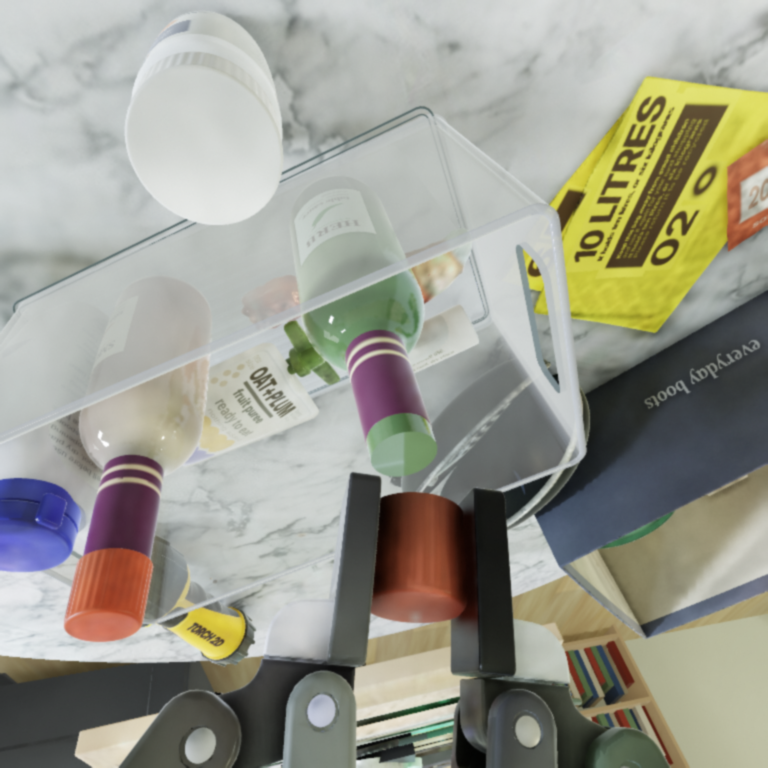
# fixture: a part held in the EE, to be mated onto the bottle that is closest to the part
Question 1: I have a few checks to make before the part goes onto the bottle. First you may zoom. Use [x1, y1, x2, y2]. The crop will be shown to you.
[200, 310, 540, 650]
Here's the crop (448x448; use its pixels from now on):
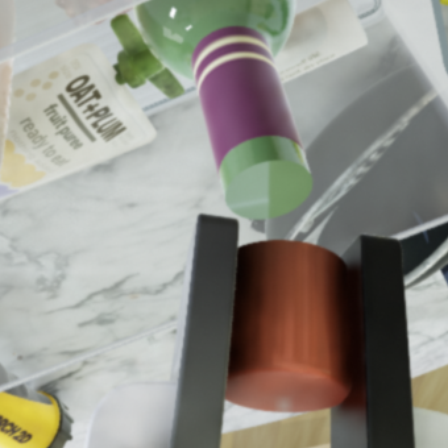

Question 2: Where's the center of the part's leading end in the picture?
(282, 270)

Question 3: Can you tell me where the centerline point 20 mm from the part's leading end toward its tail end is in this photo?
(282, 381)

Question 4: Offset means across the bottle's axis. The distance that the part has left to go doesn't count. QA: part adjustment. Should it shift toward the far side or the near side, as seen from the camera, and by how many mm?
Far side, 11.8 mm

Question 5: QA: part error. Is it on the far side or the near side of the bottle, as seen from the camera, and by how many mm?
Near side, 11.8 mm

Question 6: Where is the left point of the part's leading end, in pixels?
(219, 272)

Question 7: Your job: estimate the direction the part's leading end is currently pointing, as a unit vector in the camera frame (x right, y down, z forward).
[0.05, -0.76, 0.65]

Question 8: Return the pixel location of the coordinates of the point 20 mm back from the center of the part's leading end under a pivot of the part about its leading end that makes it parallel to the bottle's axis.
(311, 373)

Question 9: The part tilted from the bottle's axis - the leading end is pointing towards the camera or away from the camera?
Towards

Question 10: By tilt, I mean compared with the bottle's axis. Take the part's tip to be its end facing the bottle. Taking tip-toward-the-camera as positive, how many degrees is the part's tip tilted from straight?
4 degrees

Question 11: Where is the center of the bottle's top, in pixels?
(269, 191)

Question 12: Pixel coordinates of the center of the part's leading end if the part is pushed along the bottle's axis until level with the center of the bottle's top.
(252, 160)

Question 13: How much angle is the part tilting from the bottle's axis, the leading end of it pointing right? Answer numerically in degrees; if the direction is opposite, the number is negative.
15

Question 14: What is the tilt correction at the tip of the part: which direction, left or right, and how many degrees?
Left, 15°

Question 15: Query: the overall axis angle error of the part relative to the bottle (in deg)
15°
